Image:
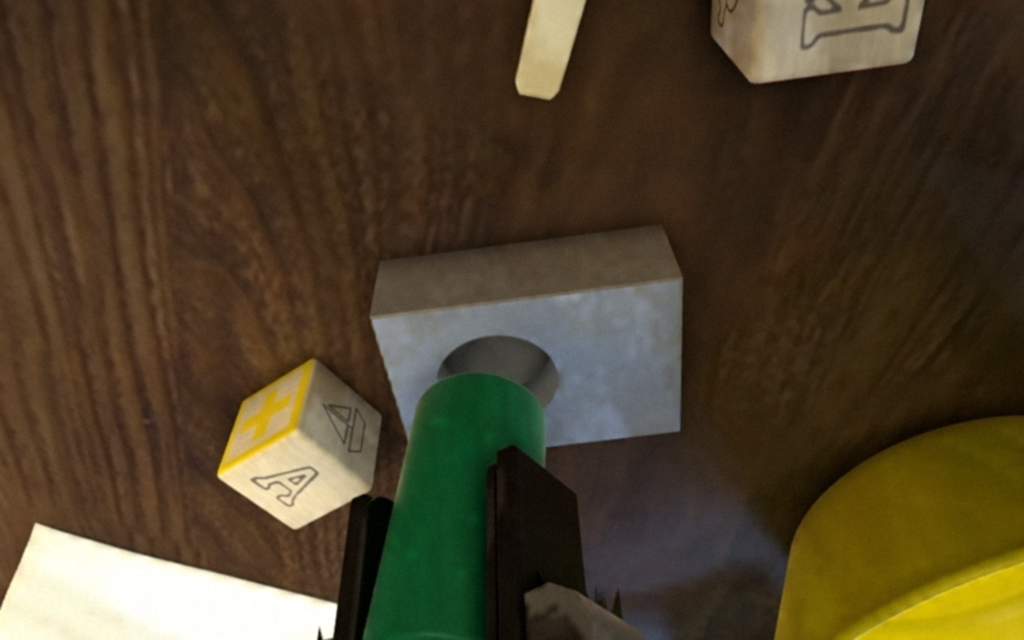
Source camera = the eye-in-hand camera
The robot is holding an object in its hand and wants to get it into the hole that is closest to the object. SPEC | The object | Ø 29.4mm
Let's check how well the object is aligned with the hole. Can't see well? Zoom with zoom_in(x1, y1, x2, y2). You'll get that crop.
zoom_in(120, 60, 700, 640)
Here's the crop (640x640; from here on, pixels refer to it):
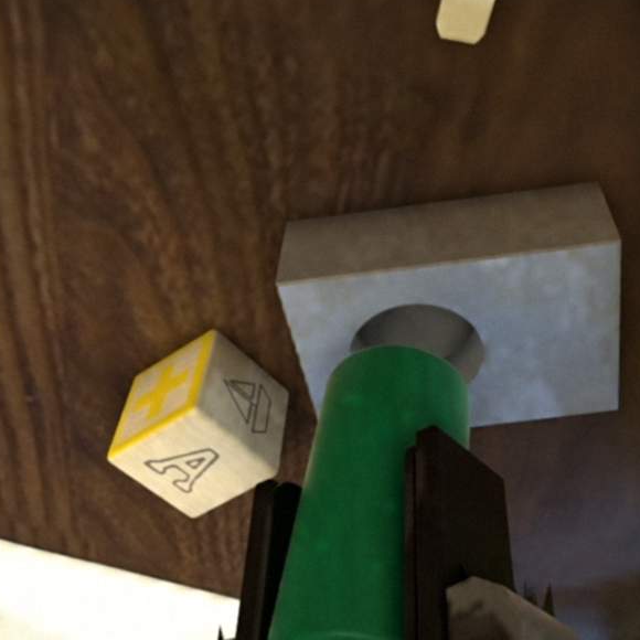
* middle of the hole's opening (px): [416, 356]
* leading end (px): [398, 395]
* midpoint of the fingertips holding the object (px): [370, 490]
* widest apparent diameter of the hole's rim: 134 px
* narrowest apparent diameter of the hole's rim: 99 px
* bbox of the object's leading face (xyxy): [326, 342, 470, 443]
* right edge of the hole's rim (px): [483, 354]
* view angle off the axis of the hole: 42.3 deg
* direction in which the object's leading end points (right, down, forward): [0.06, -0.62, 0.78]
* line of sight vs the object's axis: 46.5 deg
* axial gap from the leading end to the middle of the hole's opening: 19.4 mm
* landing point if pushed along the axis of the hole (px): [397, 333]
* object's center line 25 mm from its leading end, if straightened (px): [399, 495]
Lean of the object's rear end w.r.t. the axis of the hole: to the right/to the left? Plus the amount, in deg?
6.0 deg left
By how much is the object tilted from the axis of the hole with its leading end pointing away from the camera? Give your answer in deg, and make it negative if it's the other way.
-1.0
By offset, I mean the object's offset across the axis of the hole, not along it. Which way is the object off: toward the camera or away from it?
Toward the camera, 7.0 mm.
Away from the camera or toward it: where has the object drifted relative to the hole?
Toward it
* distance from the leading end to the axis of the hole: 8.1 mm
